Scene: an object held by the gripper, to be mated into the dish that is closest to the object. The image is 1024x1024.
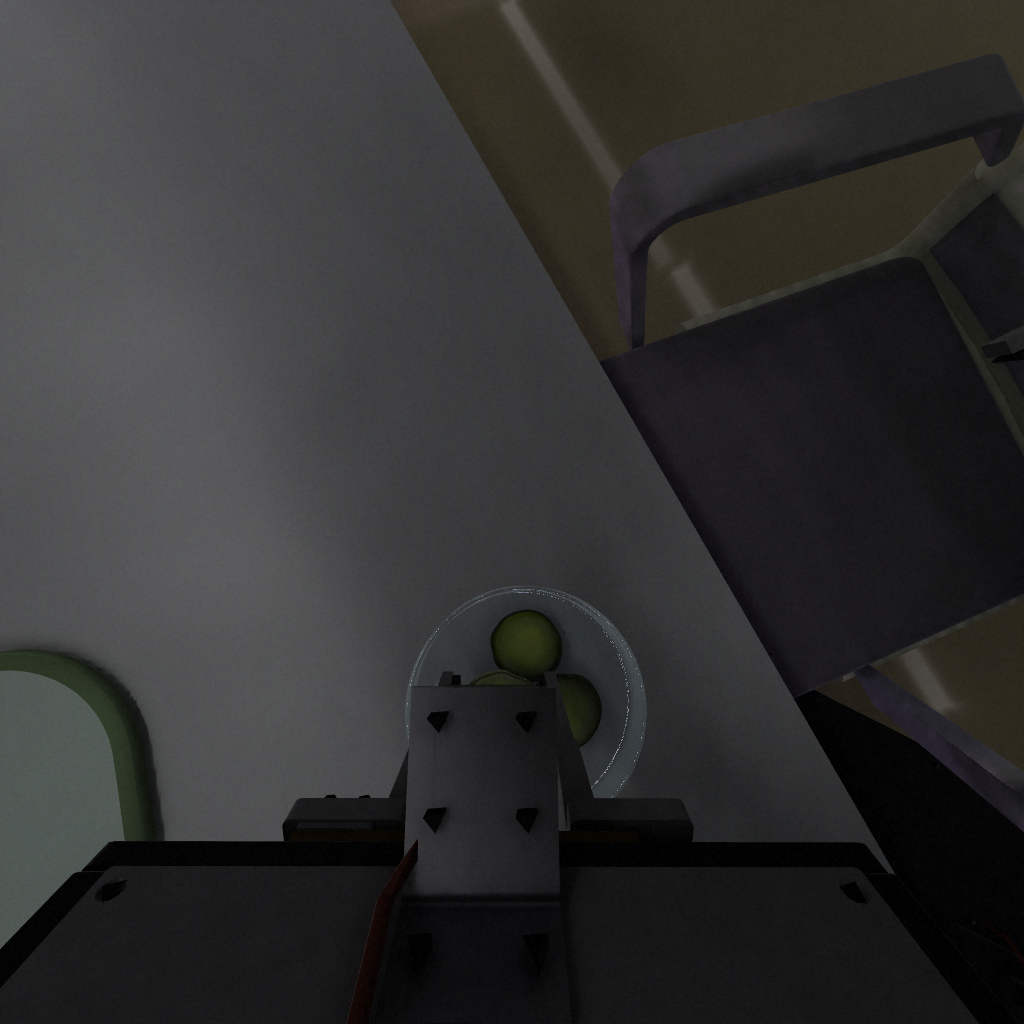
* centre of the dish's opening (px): [527, 709]
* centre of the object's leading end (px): [498, 708]
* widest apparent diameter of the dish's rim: 246 px
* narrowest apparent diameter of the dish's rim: 232 px
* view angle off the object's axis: 13 degrees
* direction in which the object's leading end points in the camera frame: [0.00, 0.16, 0.99]
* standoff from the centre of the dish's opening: 2.3 mm
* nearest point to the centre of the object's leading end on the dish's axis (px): [528, 710]
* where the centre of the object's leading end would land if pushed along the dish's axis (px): [498, 707]
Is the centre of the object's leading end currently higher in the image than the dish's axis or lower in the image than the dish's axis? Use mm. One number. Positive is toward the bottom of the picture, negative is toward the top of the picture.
-1.1
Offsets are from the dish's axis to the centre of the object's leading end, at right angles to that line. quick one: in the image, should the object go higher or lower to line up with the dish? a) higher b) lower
b
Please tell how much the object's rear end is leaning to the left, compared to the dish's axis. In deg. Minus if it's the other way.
4
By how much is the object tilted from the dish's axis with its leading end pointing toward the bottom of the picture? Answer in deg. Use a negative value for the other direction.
1
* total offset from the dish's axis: 11.8 mm
